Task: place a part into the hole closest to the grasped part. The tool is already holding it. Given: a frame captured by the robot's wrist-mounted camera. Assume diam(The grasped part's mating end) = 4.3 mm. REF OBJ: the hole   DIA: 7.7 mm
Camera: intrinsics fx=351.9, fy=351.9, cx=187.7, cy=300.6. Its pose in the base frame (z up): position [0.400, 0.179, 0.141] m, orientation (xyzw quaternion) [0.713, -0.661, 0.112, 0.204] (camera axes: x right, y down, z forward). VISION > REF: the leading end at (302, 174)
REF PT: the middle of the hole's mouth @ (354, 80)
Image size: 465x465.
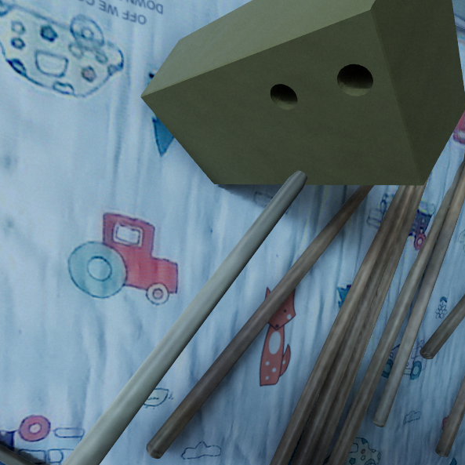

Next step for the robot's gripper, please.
Tilt the part's rear end 6° right and 10° to the near side, pivoting on its leading end. Then guide it straight in.
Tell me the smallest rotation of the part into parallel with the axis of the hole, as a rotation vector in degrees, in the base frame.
[6, 11, 0]
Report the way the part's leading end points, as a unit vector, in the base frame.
[0.85, -0.48, 0.21]
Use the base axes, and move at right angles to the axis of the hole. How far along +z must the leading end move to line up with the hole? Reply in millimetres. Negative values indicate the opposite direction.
-1
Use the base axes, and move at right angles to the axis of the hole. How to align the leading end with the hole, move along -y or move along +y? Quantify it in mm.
0 mm
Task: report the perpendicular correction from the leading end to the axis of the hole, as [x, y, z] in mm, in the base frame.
[0.2, 0.3, -0.9]
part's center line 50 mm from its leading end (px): (155, 367)
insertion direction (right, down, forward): [0.52, -0.85, 0.12]
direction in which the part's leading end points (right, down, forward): [0.60, -0.79, -0.07]
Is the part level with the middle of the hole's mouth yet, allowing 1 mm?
no
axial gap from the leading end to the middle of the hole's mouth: 25 mm
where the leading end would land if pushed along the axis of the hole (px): (359, 80)
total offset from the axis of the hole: 1 mm
